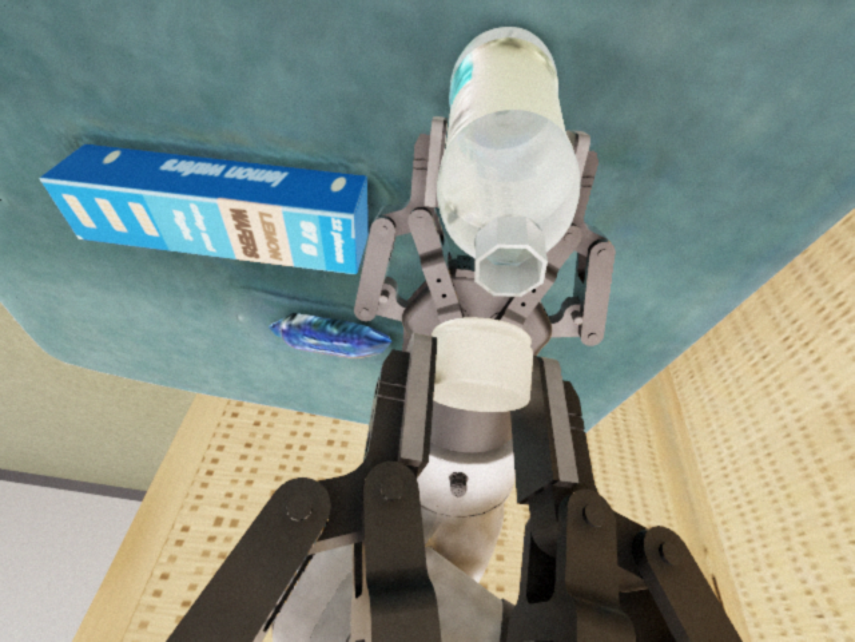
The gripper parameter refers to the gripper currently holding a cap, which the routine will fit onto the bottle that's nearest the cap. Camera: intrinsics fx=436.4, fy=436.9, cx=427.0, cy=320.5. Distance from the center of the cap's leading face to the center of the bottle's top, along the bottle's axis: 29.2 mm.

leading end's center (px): (480, 338)
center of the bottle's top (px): (509, 272)
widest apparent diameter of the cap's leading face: 99 px
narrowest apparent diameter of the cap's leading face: 39 px
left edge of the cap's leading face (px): (432, 336)
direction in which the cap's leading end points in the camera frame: [0.12, -0.90, 0.42]
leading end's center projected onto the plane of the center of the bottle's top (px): (481, 273)
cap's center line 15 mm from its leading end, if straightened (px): (480, 380)

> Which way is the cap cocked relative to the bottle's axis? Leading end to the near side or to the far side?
near side

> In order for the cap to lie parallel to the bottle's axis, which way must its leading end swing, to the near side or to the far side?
far side

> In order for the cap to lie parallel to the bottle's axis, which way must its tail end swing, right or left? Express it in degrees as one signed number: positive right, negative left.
4

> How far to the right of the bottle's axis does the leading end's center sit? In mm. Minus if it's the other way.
-9.6

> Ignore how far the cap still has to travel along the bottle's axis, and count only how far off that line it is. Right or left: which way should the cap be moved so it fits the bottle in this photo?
right
